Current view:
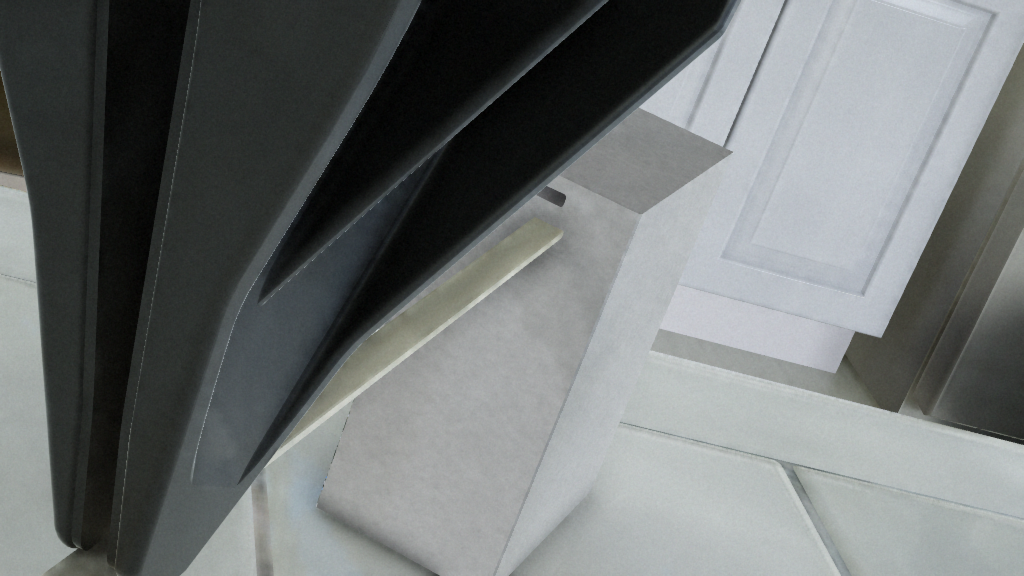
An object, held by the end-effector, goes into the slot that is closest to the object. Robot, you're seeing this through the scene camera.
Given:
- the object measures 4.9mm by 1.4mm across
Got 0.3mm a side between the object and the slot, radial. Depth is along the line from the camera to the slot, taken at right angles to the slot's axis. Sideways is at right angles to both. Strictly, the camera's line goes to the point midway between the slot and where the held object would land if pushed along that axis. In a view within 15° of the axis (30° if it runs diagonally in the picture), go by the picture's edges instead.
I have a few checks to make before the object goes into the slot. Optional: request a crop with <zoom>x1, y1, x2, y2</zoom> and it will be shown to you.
<zoom>450, 110, 640, 300</zoom>
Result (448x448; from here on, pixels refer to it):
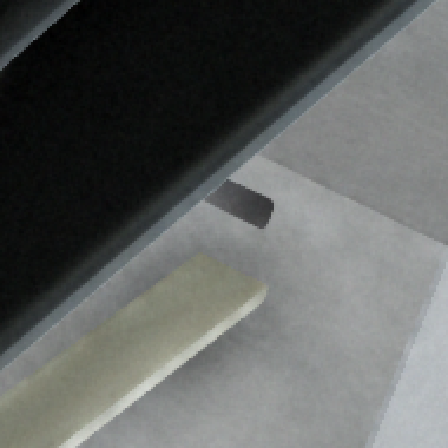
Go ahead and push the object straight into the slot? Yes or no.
No. Tilt the object's tail end 3 deg toward the top of the picture and 4 deg nearer to the camera, pivoting on its leading end. Move the object 4.2 mm toward the top of the picture. Then push it straight in.
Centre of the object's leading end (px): (230, 277)
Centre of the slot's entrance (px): (231, 197)
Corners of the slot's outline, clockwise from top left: (197, 163), (276, 202), (265, 230), (186, 192)
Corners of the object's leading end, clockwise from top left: (197, 251), (269, 285), (262, 304), (191, 269)
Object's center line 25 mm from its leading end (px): (53, 410)
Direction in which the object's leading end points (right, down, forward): [0.40, -0.32, 0.86]
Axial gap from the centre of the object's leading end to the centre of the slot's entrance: 7.1 mm
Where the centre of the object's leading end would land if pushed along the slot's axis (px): (271, 252)
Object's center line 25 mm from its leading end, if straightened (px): (66, 377)
